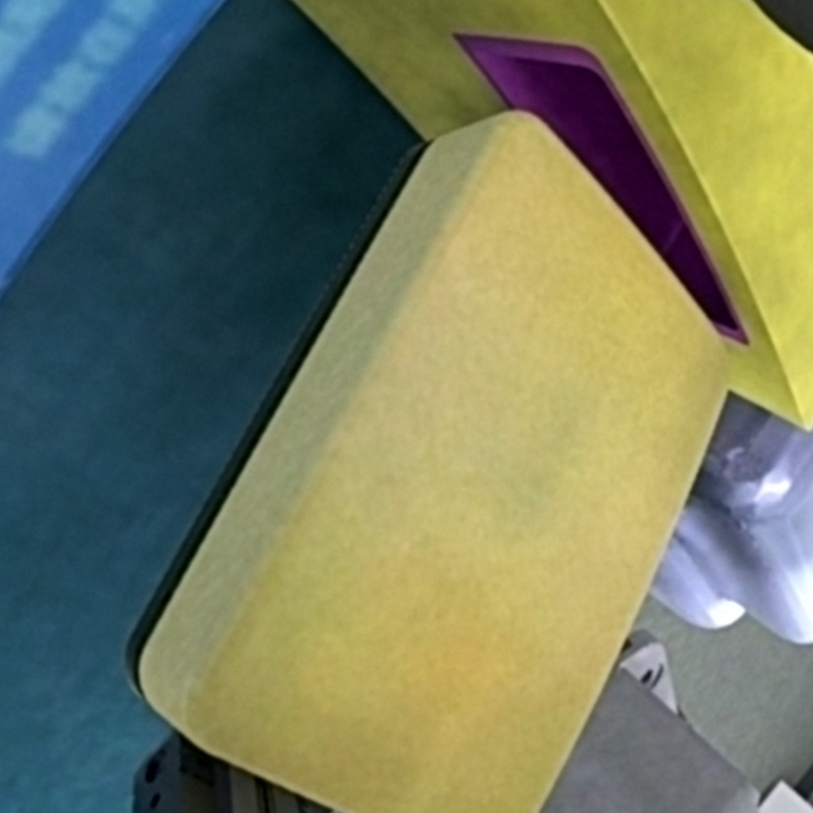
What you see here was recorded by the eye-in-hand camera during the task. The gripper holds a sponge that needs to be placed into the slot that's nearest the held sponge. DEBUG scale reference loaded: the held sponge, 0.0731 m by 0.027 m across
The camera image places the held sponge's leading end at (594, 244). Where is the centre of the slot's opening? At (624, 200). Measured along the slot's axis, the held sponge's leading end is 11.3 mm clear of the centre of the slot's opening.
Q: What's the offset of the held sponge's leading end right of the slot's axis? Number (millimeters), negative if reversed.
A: 0.2
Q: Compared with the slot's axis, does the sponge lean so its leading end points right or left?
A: left
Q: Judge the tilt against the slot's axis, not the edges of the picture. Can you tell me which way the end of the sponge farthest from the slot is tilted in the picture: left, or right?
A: Right
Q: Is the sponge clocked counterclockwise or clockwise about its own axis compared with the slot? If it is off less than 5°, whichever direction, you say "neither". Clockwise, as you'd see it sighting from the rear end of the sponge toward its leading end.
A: counterclockwise
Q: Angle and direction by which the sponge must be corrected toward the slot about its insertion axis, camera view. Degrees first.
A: 15° clockwise
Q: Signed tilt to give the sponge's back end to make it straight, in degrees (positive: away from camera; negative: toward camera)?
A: +14°
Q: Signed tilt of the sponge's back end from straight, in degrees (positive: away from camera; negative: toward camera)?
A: -14°
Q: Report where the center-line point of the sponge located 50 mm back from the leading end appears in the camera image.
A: (488, 468)
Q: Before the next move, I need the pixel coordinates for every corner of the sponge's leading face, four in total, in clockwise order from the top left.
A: (431, 140), (532, 102), (735, 349), (634, 351)
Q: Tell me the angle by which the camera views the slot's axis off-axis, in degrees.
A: 67°
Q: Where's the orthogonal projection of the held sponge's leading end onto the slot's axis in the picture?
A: (593, 243)
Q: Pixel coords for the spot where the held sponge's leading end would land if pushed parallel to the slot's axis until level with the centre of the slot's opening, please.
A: (624, 200)
